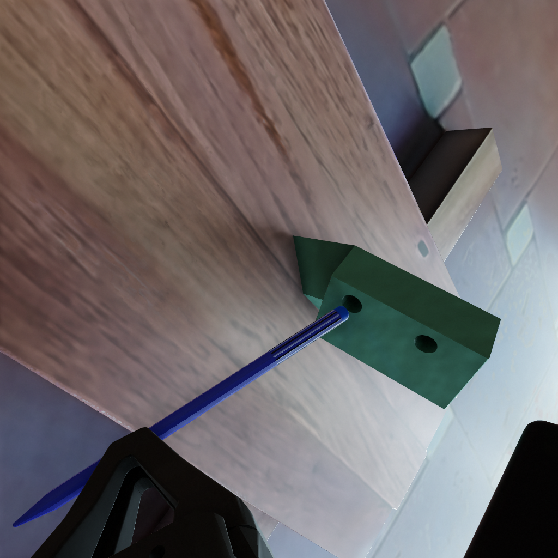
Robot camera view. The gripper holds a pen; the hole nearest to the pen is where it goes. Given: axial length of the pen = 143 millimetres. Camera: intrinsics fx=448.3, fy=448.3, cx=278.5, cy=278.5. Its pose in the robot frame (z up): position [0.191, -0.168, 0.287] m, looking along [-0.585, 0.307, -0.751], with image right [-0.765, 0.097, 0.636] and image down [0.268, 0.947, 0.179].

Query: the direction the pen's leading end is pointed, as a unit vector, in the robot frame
[-0.92, -0.31, 0.24]
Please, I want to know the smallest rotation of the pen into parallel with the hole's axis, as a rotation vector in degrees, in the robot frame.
[9, -29, -3]
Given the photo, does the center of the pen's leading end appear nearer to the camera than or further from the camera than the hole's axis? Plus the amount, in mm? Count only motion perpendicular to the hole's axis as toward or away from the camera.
Further, 2.2 mm
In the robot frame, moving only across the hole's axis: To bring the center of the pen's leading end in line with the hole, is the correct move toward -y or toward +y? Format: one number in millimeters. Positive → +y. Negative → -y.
-1.5
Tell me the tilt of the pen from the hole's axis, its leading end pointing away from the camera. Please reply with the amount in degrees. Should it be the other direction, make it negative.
-22
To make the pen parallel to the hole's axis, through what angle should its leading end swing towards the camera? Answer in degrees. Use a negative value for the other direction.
-22
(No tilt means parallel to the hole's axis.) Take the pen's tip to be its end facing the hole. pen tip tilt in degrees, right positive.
21
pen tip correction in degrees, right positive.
-21
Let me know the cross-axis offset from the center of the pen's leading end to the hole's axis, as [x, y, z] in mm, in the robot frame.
[-0.1, -1.5, 1.7]
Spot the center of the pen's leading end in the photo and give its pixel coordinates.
[345, 311]
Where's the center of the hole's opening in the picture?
[351, 304]
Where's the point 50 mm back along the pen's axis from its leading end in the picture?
[245, 376]
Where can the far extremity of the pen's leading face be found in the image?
[344, 314]
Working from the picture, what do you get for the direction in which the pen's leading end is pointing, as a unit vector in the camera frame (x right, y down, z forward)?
[0.83, -0.49, 0.26]
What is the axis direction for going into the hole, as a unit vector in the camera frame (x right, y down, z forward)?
[0.51, -0.54, 0.67]
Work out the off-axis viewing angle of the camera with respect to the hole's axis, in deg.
45°
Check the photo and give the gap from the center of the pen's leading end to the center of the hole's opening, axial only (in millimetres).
3.4 mm
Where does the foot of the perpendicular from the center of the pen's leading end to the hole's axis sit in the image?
[348, 308]
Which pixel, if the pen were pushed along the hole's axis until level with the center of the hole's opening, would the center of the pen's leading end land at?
[348, 306]
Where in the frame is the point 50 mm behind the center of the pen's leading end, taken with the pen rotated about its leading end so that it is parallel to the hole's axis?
[287, 396]
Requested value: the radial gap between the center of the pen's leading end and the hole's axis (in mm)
2.2 mm
